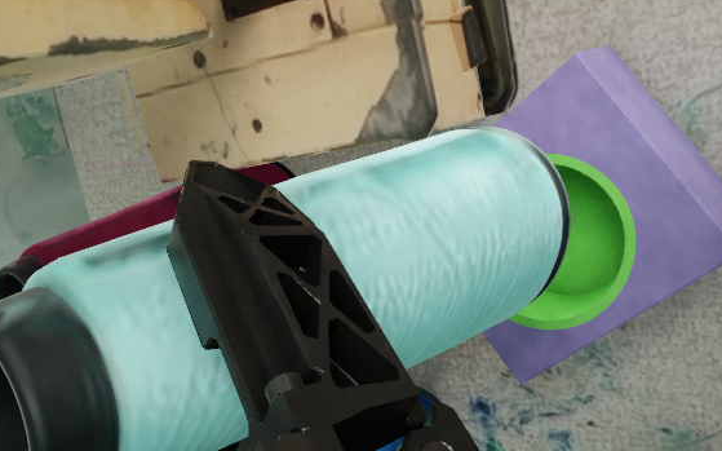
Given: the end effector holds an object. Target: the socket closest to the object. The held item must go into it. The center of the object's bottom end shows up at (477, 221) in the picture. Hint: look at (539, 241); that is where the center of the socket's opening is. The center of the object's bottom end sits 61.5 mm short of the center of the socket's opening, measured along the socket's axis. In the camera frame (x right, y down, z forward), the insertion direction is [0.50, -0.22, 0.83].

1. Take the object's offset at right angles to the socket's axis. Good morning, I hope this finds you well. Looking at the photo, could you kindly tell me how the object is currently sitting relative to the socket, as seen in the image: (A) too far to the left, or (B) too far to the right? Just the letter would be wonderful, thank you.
A
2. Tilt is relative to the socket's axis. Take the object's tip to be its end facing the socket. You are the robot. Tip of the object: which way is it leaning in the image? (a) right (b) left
a
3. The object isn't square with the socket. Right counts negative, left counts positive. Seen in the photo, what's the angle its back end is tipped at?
6°
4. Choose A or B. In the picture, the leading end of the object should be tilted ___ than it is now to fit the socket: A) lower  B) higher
B
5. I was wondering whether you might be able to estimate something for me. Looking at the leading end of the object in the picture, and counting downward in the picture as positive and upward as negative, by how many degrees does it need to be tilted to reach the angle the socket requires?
-3°
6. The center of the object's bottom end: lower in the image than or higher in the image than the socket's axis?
Higher
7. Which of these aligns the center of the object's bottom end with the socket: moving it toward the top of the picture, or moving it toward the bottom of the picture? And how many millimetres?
Down, 25.4 mm
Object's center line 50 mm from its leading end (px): (392, 254)
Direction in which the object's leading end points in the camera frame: [0.59, -0.16, 0.79]
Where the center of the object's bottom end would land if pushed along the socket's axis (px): (536, 184)
